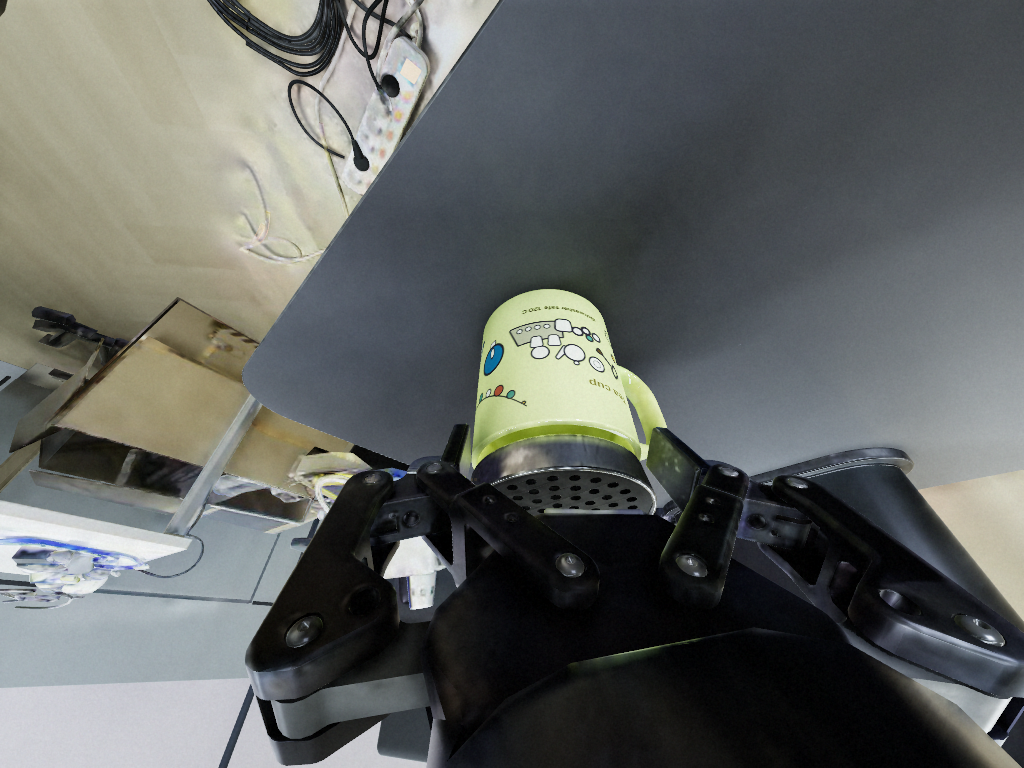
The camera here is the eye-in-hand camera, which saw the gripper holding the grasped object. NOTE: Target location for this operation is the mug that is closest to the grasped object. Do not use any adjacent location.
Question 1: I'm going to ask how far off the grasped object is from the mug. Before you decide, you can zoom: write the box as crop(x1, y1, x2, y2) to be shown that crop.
crop(410, 240, 750, 580)
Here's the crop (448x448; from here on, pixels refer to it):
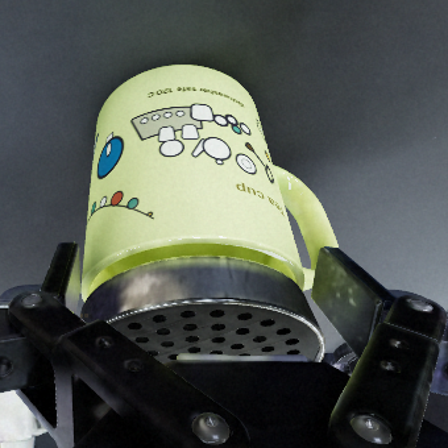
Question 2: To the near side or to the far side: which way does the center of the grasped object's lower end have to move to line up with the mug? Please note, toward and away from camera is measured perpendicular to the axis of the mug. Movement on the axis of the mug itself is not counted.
Near side
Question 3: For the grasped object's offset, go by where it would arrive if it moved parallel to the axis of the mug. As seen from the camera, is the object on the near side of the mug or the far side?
far
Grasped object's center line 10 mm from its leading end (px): [194, 342]
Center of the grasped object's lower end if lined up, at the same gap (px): [193, 313]
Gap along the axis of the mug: 6.3 mm
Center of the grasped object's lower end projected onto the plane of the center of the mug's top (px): [190, 302]
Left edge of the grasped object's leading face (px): [82, 326]
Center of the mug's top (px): [191, 298]
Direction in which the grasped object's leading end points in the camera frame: [-0.01, -0.72, 0.70]
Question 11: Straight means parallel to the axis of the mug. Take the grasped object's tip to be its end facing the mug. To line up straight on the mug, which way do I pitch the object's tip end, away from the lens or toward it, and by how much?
Toward the lens, 5°
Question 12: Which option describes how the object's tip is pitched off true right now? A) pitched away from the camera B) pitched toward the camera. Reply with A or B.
A
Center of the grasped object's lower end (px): [191, 318]
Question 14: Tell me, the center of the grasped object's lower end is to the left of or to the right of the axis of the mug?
Left
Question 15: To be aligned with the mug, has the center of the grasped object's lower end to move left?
No
